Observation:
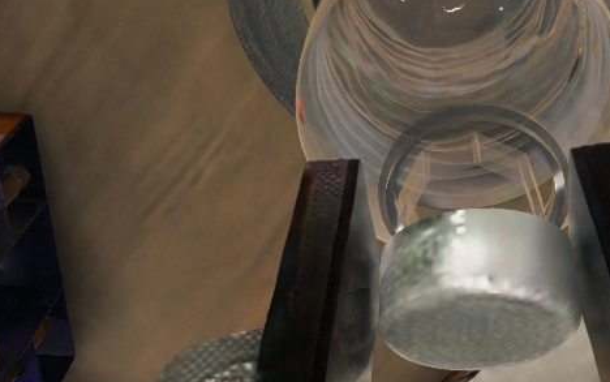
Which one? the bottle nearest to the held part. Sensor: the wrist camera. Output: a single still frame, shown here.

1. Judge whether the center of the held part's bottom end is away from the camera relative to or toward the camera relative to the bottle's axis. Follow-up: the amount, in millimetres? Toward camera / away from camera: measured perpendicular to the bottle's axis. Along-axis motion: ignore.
0.2 mm away
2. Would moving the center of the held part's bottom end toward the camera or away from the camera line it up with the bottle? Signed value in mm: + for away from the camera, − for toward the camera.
-0.2
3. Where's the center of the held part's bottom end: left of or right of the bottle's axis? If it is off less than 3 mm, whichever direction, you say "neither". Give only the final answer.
neither
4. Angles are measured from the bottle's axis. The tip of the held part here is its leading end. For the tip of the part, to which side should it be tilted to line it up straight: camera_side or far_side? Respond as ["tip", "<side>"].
["tip", "far_side"]
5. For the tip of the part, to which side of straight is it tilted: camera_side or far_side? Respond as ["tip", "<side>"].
["tip", "camera_side"]
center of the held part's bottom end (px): (476, 259)
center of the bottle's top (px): (471, 223)
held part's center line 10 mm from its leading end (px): (481, 329)
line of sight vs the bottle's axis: 30.8 deg
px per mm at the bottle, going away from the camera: 6.1
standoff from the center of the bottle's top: 9.0 mm
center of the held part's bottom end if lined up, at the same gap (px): (475, 258)
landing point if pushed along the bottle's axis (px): (472, 225)
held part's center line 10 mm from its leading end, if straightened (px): (480, 304)
